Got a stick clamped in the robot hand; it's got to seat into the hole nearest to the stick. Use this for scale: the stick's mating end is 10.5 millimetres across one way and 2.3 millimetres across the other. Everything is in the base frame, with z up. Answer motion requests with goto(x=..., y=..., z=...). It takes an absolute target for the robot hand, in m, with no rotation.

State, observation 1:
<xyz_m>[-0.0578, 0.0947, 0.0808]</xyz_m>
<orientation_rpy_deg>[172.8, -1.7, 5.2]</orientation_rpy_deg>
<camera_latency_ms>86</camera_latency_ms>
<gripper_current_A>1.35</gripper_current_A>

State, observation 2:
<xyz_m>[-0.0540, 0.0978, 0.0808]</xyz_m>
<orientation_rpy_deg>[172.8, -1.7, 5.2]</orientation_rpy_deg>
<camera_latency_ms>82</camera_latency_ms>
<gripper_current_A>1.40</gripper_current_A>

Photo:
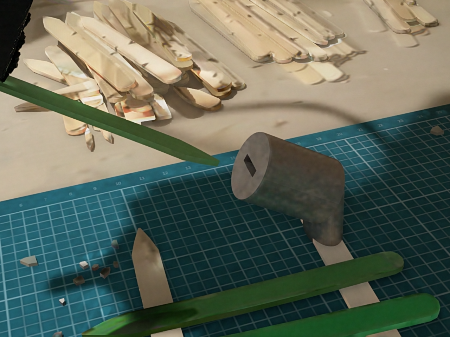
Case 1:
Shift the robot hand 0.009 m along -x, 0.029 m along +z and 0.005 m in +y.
goto(x=-0.0630, y=0.1028, z=0.1098)
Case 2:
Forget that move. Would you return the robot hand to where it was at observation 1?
goto(x=-0.0578, y=0.0947, z=0.0808)
